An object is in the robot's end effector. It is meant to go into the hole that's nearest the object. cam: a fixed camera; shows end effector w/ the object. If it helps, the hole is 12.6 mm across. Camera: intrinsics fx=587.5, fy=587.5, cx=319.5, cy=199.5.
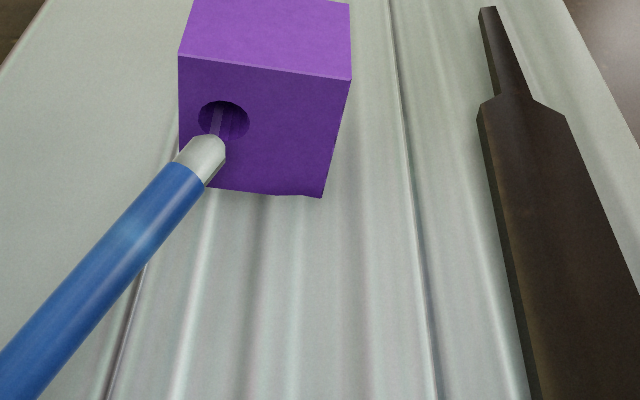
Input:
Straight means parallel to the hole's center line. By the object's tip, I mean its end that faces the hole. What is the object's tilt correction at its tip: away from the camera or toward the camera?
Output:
The tip needs 12° away from the camera.
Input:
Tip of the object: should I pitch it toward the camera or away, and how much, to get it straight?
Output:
Away, 12°
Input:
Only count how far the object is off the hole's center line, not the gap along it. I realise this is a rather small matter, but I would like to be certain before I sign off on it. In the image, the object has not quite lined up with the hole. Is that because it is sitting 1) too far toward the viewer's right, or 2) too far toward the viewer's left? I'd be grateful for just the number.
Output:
2
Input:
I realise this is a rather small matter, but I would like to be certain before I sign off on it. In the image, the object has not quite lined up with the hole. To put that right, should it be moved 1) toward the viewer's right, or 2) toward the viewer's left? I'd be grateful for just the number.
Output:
1
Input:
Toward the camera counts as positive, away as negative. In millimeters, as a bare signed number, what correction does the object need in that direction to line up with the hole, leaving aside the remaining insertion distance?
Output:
-4.2
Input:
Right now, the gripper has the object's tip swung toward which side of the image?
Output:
Right
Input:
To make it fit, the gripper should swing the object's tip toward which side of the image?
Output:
Left
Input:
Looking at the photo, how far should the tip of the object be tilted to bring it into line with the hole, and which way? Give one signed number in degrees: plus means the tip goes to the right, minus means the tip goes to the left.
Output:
-24°
